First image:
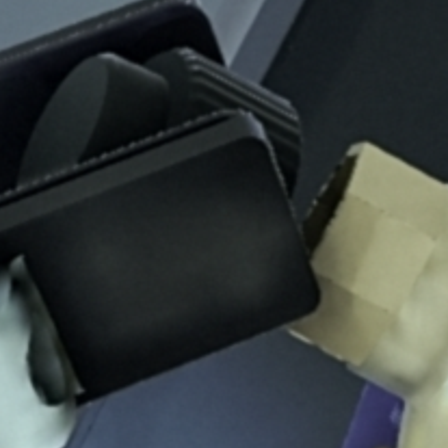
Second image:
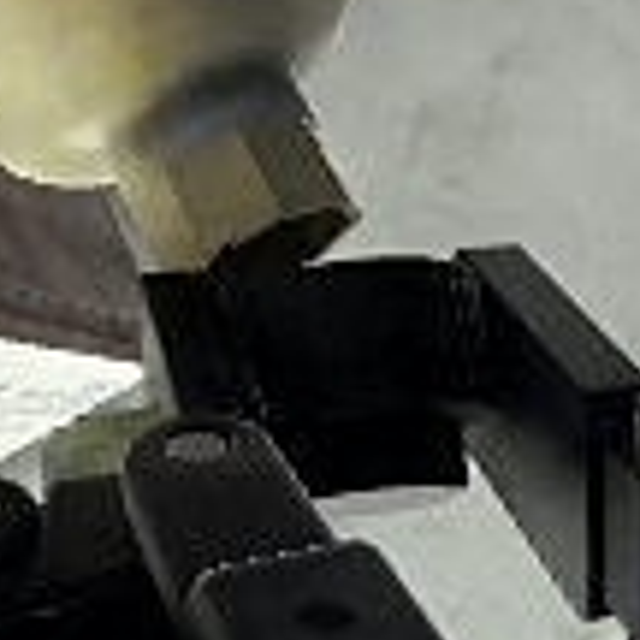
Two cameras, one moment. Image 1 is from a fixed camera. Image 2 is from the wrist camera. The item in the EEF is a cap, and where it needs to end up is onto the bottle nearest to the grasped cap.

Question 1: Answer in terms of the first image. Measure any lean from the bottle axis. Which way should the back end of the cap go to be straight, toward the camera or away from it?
Away from the camera, by 18°.
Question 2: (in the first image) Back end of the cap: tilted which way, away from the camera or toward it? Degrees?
Toward the camera, 18°
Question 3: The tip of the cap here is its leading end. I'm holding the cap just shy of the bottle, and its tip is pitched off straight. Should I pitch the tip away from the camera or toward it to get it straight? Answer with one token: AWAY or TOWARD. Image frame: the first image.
TOWARD
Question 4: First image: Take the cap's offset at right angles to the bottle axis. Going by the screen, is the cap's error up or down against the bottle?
The error is down on the screen.
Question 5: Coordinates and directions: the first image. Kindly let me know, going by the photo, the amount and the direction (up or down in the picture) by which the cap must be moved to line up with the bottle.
Up, 2.9 mm
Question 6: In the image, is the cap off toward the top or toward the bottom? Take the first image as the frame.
Bottom
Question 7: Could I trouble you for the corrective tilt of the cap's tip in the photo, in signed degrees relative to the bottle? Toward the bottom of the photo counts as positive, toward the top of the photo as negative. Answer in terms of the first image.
+2°
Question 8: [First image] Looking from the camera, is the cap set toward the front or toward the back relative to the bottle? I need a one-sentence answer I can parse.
It is set toward the back.
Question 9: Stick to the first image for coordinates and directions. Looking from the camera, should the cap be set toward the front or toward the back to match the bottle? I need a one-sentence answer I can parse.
It should be set toward the front.
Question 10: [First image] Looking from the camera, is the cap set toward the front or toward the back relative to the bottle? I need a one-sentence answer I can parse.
It is set toward the back.
